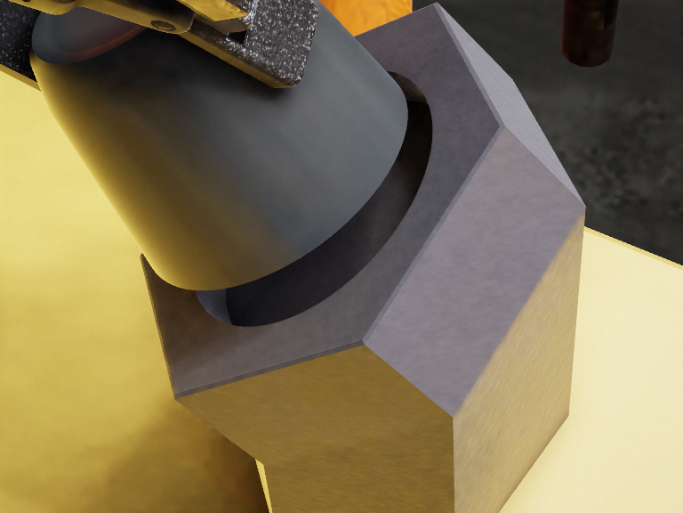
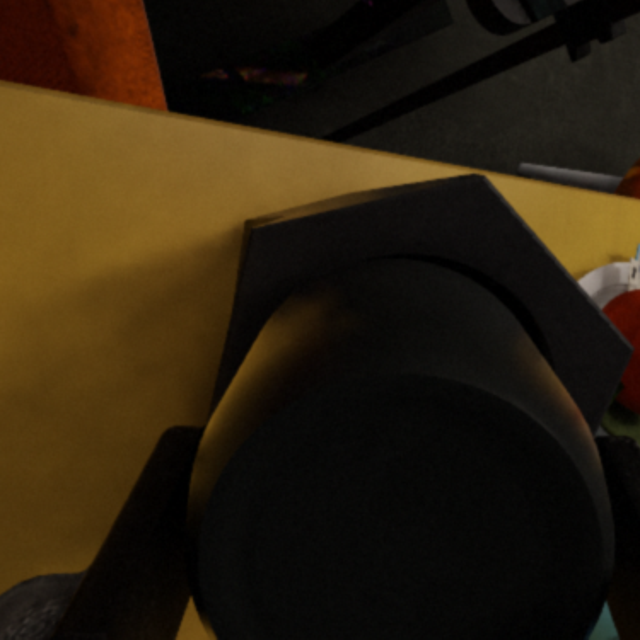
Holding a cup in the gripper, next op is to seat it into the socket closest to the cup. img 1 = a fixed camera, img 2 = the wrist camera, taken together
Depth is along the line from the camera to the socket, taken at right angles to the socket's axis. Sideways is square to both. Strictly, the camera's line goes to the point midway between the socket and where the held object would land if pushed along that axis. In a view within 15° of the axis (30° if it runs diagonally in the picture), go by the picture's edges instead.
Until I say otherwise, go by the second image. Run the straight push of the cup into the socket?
Not yet. Swing the cup's tail end 3.1 degrees to the left and 9.0 degrees away from the viewer, pivoting on its leading end. Shift the cup 4.0 mm to the right. Then push it straight in.
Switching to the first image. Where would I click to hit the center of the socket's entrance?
[307, 194]
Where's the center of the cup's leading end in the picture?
[275, 176]
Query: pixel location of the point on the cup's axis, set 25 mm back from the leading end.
[222, 109]
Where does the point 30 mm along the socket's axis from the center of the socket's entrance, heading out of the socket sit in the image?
[231, 128]
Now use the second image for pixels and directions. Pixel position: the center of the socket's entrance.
[410, 392]
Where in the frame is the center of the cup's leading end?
[394, 405]
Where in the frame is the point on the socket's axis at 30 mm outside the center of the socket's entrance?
[406, 448]
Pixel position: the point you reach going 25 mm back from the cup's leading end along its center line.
[395, 440]
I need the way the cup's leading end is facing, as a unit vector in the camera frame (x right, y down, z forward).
[-0.03, -0.11, 0.99]
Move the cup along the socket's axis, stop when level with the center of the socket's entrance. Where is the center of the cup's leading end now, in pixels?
[397, 391]
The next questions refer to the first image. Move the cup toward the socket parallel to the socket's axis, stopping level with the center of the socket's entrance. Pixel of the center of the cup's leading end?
[297, 195]
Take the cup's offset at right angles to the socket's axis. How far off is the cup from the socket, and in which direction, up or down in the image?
1.9 mm down
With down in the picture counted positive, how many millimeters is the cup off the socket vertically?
1.9 mm
